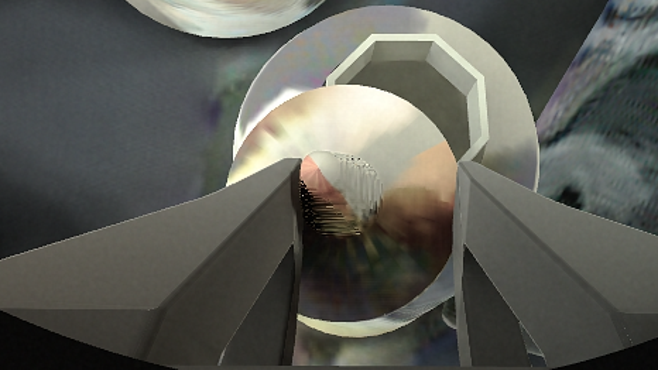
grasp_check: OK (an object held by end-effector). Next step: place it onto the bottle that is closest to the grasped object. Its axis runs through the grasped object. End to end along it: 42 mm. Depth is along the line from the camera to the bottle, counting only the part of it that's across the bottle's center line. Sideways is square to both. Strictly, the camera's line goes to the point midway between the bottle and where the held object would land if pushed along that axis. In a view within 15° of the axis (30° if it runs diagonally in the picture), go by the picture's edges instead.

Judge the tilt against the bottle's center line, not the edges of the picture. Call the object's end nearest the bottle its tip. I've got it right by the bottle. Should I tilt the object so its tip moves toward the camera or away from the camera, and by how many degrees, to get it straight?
Tip toward the camera, 7°

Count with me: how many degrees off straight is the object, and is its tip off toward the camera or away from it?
7 degrees, away from the camera.

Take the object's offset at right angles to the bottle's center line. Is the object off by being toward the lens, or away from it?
Toward the lens, 23 mm.

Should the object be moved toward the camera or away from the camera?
away from the camera

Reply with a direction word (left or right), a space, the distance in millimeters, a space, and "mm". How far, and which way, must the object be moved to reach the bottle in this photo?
right 2 mm

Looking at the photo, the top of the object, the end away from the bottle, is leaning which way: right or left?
left

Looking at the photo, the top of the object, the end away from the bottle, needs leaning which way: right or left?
right
